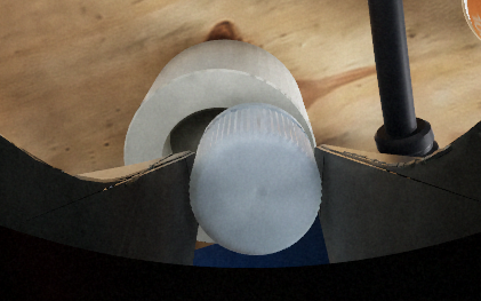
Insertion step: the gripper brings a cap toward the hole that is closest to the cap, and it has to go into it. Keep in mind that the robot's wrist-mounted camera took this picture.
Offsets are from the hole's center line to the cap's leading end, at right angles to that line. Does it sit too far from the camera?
No.
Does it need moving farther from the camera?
Yes.
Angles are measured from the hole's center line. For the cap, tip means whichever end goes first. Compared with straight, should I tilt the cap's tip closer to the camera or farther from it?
Closer to the camera.
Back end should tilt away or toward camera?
away
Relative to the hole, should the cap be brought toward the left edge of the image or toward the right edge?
It should be brought toward the left edge.
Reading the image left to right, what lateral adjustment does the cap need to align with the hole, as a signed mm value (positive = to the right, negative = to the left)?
-10 mm
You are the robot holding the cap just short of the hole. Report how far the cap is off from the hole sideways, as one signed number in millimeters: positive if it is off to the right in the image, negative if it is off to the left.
+10 mm
